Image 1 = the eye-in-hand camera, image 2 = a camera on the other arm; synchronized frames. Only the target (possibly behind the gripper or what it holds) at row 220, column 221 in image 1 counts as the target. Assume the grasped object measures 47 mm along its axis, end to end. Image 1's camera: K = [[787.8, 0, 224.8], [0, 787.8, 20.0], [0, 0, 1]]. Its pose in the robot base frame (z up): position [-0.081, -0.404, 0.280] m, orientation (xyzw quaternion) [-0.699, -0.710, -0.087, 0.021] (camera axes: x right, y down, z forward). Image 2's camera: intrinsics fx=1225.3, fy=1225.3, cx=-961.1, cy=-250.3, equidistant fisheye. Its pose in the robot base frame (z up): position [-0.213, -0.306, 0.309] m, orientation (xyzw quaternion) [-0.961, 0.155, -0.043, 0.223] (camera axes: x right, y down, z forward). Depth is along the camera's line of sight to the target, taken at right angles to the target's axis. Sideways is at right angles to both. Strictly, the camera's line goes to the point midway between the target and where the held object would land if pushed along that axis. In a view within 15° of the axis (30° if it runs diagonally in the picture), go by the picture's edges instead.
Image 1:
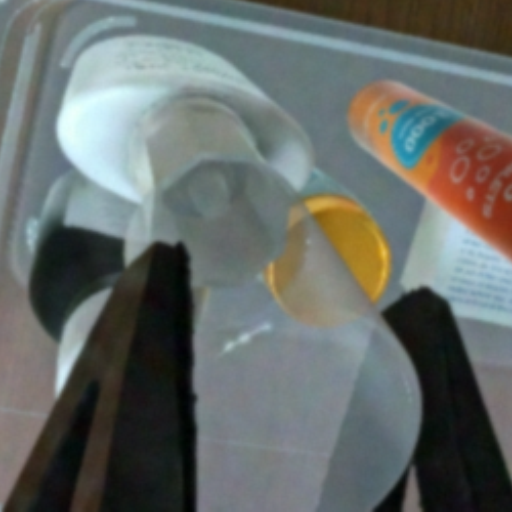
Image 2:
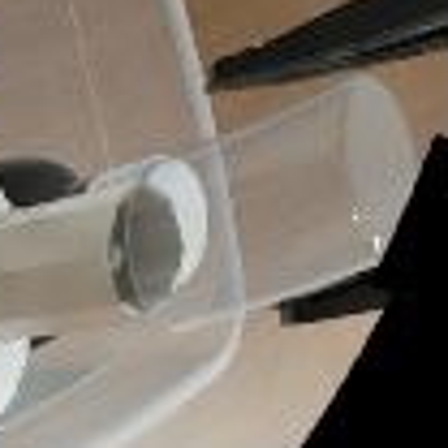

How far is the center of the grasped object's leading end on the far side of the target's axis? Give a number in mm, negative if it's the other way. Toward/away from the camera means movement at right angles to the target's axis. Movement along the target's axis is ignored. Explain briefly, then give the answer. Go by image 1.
Image 1: leading end at [218, 245], target at [221, 220]
Image 2: leading end at [174, 244], target at [144, 250]
Let g be the gap along the axis, d the offset away from image 1's camera, and s the offset to the right in image 1
s ≈ -1.9 mm
In image 1 it looks 3.5 mm out along the axis: 0.36 g + 0.93 d + 0.02 s = 3.5
In image 2 it looks 6.0 mm out along the axis: 0.77 g + 0.44 d - 0.45 s = 6.0
Solving: g = 5.8 mm, d = 1.6 mm
Answer: 1.6

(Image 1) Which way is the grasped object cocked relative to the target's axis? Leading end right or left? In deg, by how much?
1 degree left

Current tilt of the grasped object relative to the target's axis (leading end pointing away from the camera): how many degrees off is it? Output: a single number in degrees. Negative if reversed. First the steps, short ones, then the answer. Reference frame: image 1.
Leading end at [218, 245]
30 mm back along its center line: [264, 349]
If it were straight, that would be at [251, 331]
The difference has a component of 22.6 px farther from the camera
At about 7.15 px/mm, that's 22.6 / 7.15 = 3.2 mm
Its tail end leans asin(3.2 / 30) = 6° that way, so its leading end points closer to the camera
Answer: -6
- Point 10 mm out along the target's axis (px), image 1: [229, 241]
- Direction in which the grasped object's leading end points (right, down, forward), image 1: [-0.21, -0.18, 0.96]
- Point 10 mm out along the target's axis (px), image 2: [184, 241]
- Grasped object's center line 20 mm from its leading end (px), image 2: [259, 213]
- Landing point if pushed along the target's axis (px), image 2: [152, 249]
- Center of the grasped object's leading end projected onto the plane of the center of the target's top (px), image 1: [214, 232]

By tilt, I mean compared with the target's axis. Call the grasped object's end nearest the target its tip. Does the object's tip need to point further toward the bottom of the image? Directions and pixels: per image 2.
No
